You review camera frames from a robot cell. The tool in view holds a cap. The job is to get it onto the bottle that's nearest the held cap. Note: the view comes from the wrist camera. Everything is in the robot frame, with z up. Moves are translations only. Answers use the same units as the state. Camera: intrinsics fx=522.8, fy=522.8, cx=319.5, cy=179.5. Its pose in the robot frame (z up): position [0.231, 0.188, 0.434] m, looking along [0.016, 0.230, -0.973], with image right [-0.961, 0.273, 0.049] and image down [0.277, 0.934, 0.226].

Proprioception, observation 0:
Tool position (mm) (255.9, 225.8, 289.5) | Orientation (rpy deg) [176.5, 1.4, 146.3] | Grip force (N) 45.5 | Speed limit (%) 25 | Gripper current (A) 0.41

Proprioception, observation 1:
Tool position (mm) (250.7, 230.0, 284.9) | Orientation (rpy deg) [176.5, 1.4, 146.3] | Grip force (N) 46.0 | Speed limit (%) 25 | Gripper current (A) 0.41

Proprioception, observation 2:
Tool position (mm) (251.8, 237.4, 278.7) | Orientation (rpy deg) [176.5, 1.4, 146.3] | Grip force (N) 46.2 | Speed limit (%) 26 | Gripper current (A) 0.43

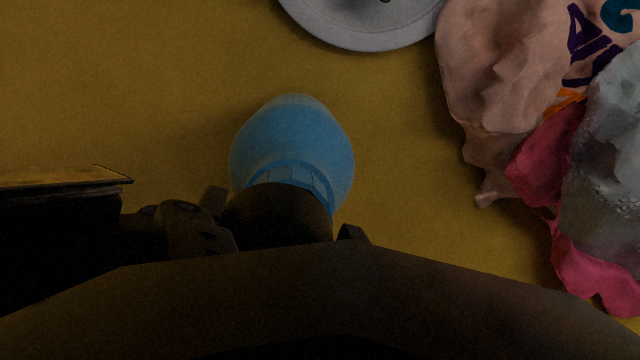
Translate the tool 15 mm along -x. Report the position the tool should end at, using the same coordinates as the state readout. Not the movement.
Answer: (236.8, 237.4, 278.7)
